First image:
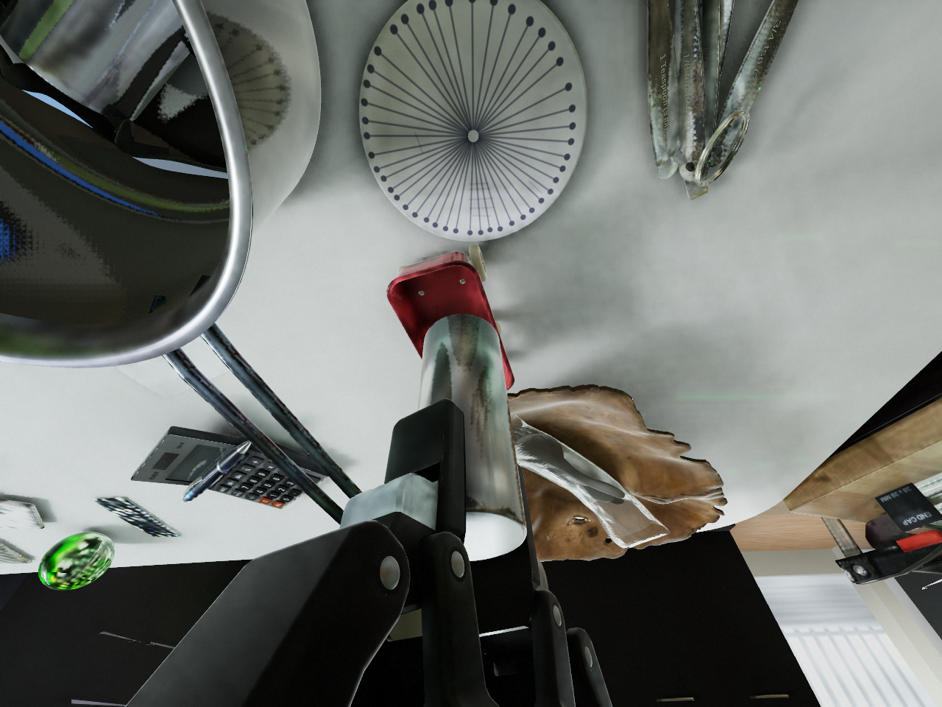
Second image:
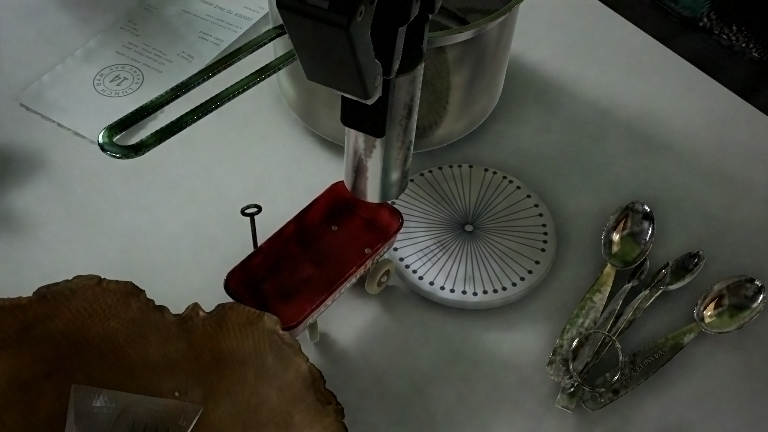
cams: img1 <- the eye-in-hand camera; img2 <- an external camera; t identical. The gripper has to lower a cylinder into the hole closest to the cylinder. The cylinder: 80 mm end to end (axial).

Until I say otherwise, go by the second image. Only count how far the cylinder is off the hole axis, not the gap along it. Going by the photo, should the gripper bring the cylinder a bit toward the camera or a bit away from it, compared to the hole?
A bit toward the camera, 15.1 mm.

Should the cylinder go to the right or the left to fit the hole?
It should go to the left.

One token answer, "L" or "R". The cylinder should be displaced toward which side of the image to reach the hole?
L

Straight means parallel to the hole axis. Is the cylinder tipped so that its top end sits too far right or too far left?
right
